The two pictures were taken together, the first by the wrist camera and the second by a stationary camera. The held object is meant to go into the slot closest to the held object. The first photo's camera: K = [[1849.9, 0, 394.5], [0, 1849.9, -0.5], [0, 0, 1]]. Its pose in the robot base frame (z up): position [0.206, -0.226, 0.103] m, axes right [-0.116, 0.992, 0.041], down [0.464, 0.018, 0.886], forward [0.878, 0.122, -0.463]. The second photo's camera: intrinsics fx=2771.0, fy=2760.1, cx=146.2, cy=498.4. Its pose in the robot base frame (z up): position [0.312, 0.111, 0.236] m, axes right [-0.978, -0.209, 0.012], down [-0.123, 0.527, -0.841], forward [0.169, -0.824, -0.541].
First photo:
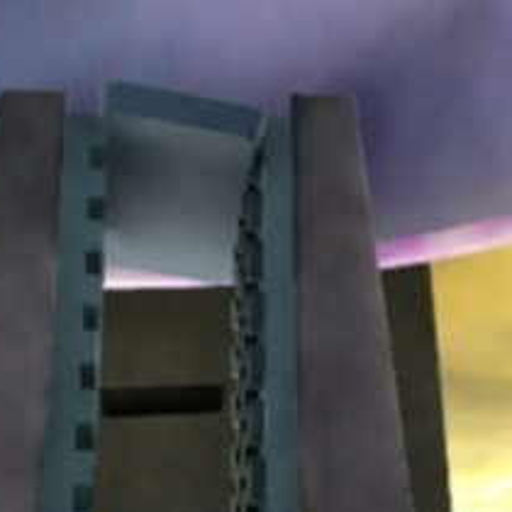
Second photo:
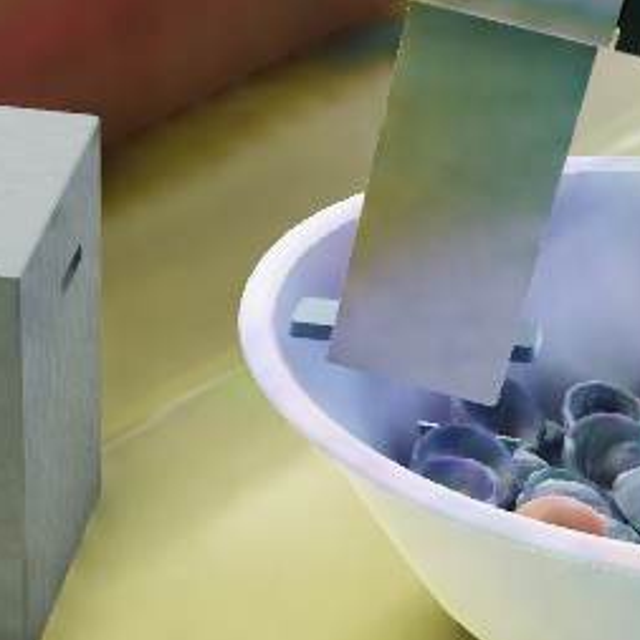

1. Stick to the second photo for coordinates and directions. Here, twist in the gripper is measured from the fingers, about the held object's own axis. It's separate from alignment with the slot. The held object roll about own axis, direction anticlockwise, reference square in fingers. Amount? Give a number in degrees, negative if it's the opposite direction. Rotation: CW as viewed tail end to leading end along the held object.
-10

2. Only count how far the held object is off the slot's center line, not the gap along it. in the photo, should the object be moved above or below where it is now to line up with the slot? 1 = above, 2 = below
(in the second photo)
1

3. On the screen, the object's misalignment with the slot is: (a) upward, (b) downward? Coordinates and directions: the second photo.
(b) downward

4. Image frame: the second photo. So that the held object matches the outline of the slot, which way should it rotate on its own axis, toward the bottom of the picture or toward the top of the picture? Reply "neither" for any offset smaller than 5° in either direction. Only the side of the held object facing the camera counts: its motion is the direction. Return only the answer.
down

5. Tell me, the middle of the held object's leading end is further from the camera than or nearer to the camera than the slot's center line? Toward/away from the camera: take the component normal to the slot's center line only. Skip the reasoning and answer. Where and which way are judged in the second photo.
further

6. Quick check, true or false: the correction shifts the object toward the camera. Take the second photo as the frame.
True

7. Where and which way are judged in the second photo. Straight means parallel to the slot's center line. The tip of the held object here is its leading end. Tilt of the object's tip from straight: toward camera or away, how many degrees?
Away, 2°
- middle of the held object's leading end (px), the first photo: (165, 264)
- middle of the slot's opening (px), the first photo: (162, 400)
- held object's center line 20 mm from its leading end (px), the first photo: (174, 181)
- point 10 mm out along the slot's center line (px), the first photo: (163, 372)
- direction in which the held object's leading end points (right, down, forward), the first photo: [-0.14, 0.45, 0.88]
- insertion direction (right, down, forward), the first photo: [-0.12, 0.46, 0.88]
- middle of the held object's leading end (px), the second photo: (293, 315)
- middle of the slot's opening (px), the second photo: (71, 270)
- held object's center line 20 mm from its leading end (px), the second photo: (435, 331)
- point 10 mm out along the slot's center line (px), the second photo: (140, 278)
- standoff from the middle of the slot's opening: 31.9 mm
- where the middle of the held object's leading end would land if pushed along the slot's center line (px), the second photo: (71, 290)
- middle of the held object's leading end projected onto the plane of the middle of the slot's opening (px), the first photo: (163, 369)
